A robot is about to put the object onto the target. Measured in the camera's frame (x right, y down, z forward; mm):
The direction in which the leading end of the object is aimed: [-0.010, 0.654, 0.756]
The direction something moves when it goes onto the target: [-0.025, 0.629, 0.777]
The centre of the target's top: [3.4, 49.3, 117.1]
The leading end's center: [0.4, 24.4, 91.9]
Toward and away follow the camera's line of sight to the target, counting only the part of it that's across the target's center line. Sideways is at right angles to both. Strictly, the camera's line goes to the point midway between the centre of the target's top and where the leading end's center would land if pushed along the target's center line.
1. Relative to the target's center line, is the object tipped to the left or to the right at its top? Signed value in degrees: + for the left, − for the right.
1.1

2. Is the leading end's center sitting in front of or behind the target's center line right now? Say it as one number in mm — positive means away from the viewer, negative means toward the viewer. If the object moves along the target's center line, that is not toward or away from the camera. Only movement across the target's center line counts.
3.0

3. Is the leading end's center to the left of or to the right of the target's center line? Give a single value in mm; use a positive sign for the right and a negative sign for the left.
-4.3
